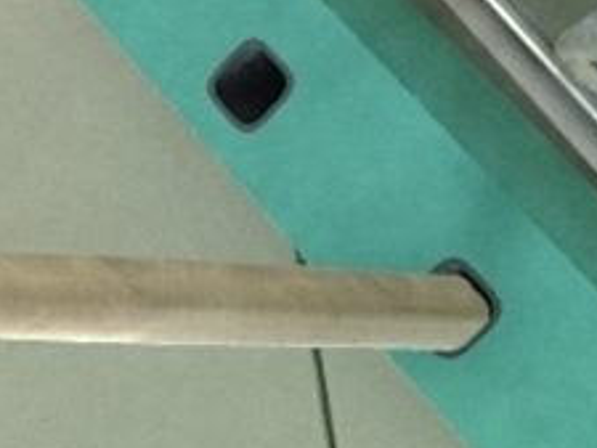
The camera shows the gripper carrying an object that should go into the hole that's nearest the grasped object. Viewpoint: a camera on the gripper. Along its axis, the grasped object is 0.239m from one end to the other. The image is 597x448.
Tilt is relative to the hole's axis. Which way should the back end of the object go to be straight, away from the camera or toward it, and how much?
Toward the camera, 2 degrees.

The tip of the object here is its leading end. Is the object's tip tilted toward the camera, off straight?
Yes.

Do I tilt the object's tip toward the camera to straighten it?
No.

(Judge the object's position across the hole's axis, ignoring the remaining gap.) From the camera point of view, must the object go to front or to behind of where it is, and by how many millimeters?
To behind, 3.2 mm

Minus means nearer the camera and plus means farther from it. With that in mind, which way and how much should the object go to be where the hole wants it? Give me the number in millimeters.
+3.2 mm
